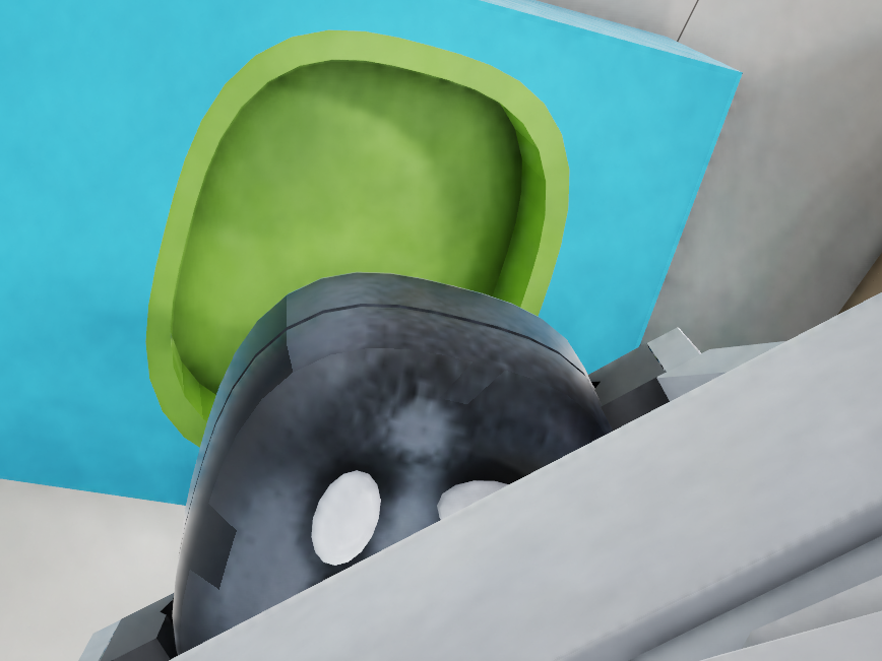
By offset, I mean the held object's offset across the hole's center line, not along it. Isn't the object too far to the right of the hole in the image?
No
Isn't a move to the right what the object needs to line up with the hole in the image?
Yes
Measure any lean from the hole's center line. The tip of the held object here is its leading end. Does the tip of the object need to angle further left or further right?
Further left
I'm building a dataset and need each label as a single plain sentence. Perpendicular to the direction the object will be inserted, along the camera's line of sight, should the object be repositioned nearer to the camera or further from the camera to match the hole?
It should be repositioned nearer to the camera.
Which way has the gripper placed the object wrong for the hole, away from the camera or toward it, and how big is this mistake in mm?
Away from the camera, 19.3 mm.
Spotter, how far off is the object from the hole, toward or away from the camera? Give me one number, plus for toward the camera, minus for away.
-19.3 mm
